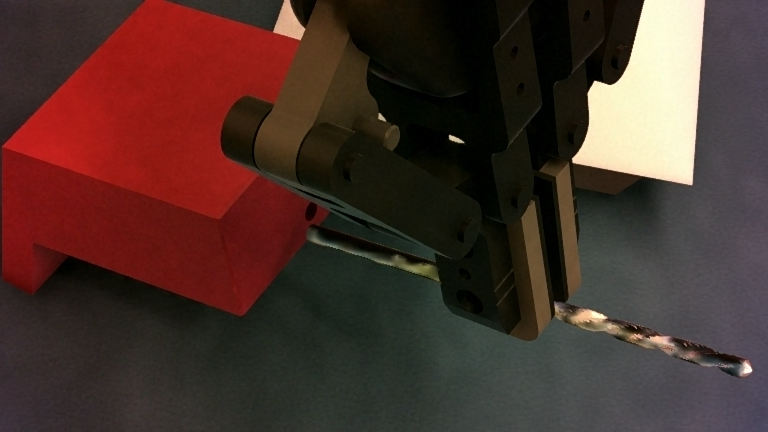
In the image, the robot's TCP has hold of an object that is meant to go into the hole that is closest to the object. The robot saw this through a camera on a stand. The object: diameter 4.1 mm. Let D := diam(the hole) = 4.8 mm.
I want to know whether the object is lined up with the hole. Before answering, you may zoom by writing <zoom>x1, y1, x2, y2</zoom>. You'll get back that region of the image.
<zoom>220, 100, 450, 330</zoom>
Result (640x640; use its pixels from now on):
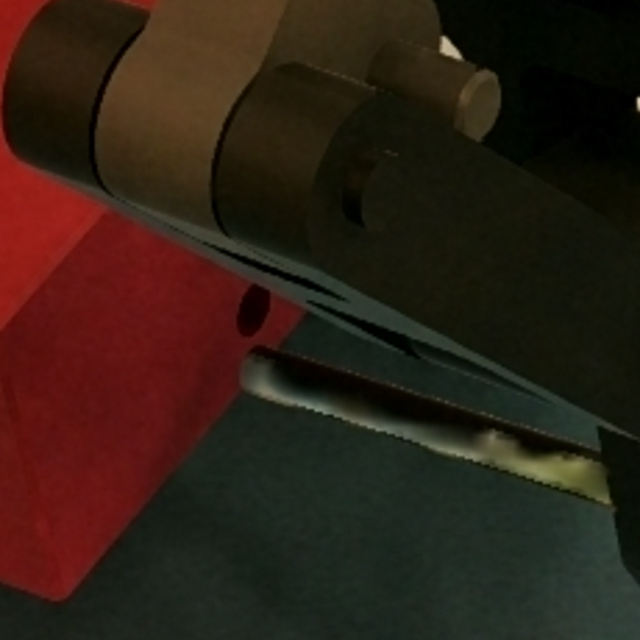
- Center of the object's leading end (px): (255, 368)
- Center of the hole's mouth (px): (253, 309)
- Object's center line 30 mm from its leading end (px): (559, 465)
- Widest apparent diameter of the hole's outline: 60 px
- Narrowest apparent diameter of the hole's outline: 29 px
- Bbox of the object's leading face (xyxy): [239, 344, 271, 393]
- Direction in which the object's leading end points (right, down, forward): [-0.80, -0.25, 0.54]
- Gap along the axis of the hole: 3.8 mm
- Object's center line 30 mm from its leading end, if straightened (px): (574, 474)
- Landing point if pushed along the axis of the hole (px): (216, 355)
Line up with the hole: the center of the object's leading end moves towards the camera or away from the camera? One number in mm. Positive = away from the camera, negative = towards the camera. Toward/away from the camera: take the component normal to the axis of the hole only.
3.4
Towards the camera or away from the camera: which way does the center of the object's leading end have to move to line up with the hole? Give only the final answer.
Away
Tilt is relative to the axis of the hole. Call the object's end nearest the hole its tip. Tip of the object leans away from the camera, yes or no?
Yes
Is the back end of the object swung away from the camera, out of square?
No
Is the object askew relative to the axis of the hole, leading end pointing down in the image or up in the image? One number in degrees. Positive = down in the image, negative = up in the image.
1
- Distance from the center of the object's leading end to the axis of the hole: 5.7 mm
